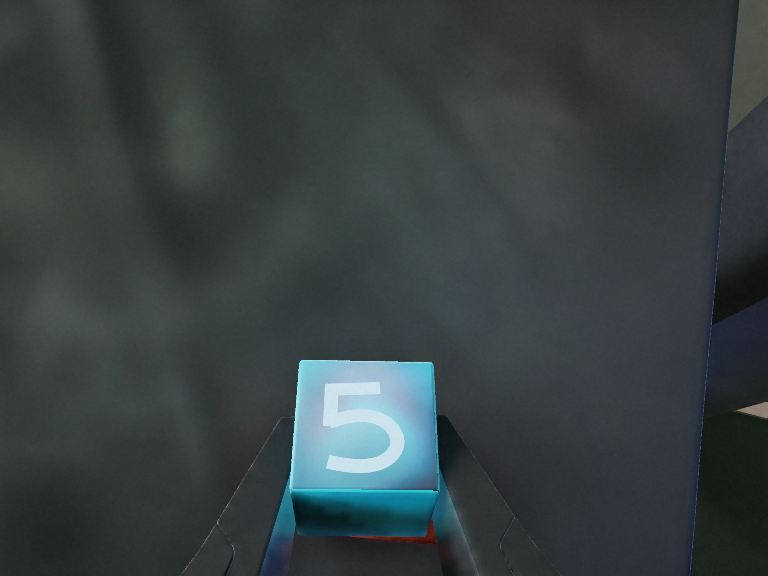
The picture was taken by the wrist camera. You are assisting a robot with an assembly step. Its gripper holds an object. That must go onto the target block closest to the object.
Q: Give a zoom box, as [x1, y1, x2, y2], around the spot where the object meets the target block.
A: [190, 226, 540, 576]
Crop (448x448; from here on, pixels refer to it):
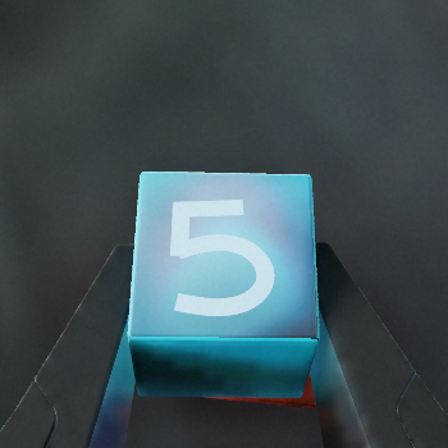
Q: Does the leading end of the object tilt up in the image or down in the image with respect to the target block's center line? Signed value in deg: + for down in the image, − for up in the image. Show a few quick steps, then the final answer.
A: Leading end at (221, 318)
20 mm back along its center line: (223, 275)
If it were straight, that would be at (229, 310)
The difference has a component of 35.6 px up in the image
At about 5.97 px/mm, that's 35.6 / 5.97 = 6.0 mm
Its tail end leans asin(6.0 / 20) = 17° that way, so its leading end points down in the image
=> +17
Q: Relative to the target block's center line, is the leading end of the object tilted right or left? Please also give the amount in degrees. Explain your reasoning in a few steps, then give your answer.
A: Leading end at (221, 318)
20 mm back along its center line: (223, 275)
If it were straight, that would be at (229, 310)
The difference has a component of 5.4 px left
At about 5.82 px/mm, that's 5.4 / 5.82 = 0.9 mm
Its tail end leans asin(0.9 / 20) = 3° that way, so its leading end points right
=> Right, 3°
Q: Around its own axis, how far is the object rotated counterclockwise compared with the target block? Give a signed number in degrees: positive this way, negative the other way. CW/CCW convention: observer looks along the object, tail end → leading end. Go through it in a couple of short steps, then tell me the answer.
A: Across its leading end, its midline runs from (142, 317) to (299, 319)
Matched to the target block, that would run from (143, 311) to (299, 325)
So it's rolled about 5° counterclockwise
=> +5
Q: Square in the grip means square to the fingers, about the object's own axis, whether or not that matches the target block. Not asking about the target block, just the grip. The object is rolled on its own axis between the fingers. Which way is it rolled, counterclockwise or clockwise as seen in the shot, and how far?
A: Clockwise, 2°
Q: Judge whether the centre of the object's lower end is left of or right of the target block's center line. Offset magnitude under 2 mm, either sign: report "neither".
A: Left
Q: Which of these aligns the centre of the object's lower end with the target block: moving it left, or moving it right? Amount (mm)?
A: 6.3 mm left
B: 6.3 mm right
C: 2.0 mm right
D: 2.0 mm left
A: B
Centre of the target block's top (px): (249, 322)
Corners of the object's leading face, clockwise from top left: (147, 245), (296, 248), (302, 399), (137, 397)
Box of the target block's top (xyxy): [165, 238, 329, 410]
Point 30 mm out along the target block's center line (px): (267, 310)
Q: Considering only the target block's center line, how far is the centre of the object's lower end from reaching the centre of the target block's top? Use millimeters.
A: Can't tell exactly when looking along the axis: roughly 5 to 25 mm. A side view would settle it.
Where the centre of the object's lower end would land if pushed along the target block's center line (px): (218, 321)
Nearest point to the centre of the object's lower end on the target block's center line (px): (254, 319)
